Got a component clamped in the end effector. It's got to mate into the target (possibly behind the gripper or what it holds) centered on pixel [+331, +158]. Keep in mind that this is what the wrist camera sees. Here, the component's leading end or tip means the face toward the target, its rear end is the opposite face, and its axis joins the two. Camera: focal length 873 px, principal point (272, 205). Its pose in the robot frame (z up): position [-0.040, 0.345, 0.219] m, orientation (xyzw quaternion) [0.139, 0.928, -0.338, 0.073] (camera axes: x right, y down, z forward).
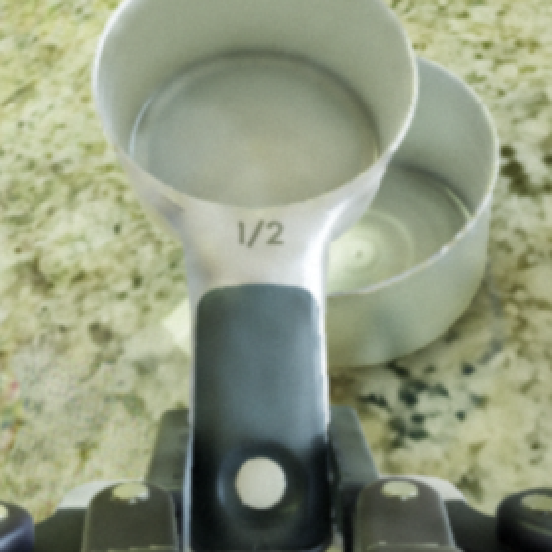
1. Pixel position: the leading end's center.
(254, 151)
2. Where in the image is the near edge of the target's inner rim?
(376, 283)
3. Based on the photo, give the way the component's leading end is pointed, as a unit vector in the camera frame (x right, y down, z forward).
[-0.02, 0.48, 0.88]
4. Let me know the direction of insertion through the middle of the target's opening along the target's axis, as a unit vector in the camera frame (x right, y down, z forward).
[0.23, 0.61, 0.76]
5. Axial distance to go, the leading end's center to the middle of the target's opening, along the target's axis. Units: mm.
11.9 mm
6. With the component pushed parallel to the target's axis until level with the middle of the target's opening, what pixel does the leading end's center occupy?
(265, 180)
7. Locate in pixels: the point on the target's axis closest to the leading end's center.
(322, 128)
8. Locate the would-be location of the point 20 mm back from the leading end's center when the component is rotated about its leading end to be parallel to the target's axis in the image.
(234, 96)
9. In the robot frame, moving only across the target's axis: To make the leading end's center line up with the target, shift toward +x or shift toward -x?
-x
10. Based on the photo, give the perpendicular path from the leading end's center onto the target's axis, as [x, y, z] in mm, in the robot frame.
[-18.4, -0.1, 0.0]
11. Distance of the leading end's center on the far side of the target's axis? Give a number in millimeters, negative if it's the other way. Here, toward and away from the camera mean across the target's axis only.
-0.1
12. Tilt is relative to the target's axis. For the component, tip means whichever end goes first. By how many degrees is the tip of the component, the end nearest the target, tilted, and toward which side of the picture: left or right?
12° to the left
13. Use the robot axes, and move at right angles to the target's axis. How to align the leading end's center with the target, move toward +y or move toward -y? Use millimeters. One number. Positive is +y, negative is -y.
-0.1
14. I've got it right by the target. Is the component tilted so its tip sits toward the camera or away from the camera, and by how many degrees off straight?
Tip away from the camera, 13°
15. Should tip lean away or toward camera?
toward
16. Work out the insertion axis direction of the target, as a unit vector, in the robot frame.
[0.00, 0.00, -1.00]
